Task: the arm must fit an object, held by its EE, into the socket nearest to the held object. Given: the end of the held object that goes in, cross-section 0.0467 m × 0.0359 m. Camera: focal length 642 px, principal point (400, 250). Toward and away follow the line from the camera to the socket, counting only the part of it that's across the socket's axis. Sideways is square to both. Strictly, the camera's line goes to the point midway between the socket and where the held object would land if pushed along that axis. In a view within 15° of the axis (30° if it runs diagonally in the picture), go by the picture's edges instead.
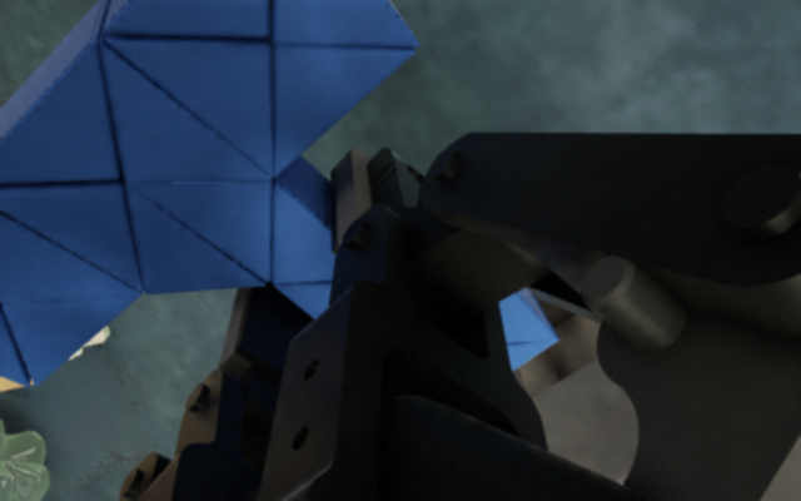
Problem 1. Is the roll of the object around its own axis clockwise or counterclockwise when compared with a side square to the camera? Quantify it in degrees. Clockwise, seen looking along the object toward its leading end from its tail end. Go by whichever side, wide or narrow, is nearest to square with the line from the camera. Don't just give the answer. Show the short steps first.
Across its leading end, its midline runs from (435, 345) to (527, 277)
Square to the camera, that would run from (443, 356) to (517, 267)
So it's rolled about 18° clockwise
Answer: 18 degrees clockwise
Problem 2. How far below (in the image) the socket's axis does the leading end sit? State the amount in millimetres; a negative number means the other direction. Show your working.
Leading end at (480, 312), socket at (560, 308)
Gap along the axis ≈ 33.8 mm
Pushed straight in, it lands at (546, 371)
Its miss has a component of 55.1 px toward the bottom of the picture
Scale that way ≈ 3.2 px/mm
Offset = 55.1 / 3.2 = 17.2 mm
Answer: 17.2
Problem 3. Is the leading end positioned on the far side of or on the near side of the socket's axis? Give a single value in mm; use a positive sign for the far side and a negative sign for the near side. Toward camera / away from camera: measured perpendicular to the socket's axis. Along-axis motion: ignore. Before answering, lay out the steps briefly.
Leading end at (480, 312), socket at (560, 308)
Gap along the axis ≈ 33.8 mm
Pushed straight in, it lands at (546, 371)
Its miss has a component of 34.7 px to the near side
Scale that way ≈ 2.29 px/mm
Offset = 34.7 / 2.29 = 15.2 mm
Answer: -15.2
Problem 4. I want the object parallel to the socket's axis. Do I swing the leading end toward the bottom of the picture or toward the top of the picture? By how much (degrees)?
1 degree down
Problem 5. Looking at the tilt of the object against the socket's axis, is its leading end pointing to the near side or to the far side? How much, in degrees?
9 degrees to the far side
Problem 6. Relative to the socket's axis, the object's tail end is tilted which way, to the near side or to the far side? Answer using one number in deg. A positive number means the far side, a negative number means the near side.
-9
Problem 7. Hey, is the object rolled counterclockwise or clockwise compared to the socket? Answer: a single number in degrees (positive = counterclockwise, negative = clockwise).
4
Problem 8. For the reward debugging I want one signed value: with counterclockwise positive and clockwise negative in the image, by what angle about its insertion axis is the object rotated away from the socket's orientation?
4°
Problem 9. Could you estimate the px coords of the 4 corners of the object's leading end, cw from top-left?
(414, 290), (497, 227), (564, 339), (461, 410)
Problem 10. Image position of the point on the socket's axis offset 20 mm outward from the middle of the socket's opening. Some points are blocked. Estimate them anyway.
(525, 273)
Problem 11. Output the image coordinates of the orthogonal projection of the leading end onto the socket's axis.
(499, 247)
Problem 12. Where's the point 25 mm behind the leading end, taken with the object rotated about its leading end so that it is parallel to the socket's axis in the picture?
(423, 260)
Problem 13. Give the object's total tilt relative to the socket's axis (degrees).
9
